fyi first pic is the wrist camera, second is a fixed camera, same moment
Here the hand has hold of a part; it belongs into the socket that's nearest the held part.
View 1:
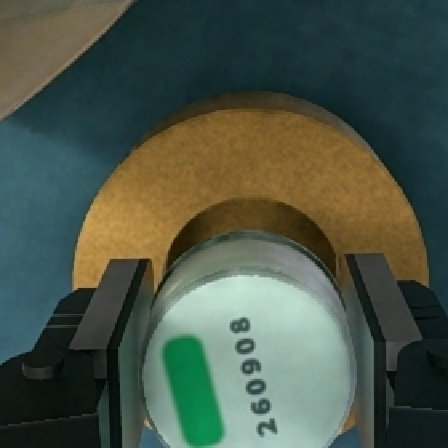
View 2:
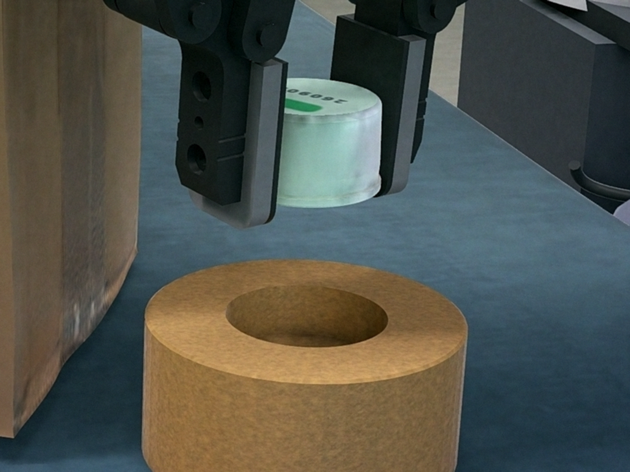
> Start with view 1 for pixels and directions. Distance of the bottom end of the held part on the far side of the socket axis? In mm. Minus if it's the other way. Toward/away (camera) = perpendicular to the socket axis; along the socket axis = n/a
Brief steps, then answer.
View 1: leading end at (248, 328), socket at (251, 286)
View 2: leading end at (304, 184), socket at (306, 315)
Let g be the gap along the axis, d the offset away from view 1's camera, and s the offset to the right in view 1
s ≈ -0.4 mm
In view 1 it looks 6.9 mm out along the axis: 0.32 g + 0.95 d = 6.9
In view 2 it looks 28.8 mm out along the axis: 0.93 g - 0.29 d + 0.24 s = 28.8
Solving: g = 30.2 mm, d = -2.9 mm
Answer: -2.9
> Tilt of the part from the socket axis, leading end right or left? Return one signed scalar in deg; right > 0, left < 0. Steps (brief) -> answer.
Leading end at (248, 328)
20 mm back along its center line: (247, 378)
If it were straight, that would be at (246, 379)
The difference has a component of 0.3 px right
At about 6.82 px/mm, that's 0.3 / 6.82 = 0.0 mm
Its back end leans asin(0.0 / 20) = 0° that way
Answer: 0
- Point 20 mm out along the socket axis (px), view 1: (250, 322)
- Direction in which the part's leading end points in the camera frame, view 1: [-0.01, -0.04, 1.00]
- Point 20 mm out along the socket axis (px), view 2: (311, 231)
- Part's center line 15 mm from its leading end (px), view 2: (307, 119)
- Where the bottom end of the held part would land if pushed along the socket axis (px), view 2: (297, 311)
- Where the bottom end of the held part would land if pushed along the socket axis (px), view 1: (249, 272)
